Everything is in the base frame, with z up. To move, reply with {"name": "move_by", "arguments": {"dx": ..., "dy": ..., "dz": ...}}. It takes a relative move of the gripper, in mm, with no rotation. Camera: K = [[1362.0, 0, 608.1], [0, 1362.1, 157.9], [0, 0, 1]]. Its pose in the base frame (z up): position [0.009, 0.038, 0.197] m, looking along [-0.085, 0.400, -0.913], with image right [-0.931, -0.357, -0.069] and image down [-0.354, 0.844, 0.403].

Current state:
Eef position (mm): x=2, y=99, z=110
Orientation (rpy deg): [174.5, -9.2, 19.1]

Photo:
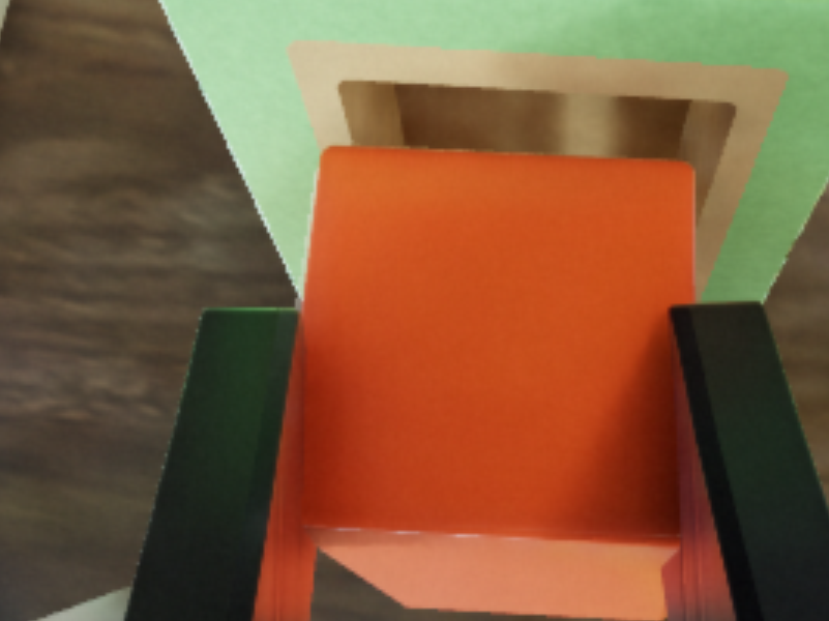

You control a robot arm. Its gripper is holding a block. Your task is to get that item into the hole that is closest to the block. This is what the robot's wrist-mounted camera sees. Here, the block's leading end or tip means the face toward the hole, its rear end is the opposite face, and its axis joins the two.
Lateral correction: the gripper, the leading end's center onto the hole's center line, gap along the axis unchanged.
{"name": "move_by", "arguments": {"dx": 0, "dy": -3, "dz": 2}}
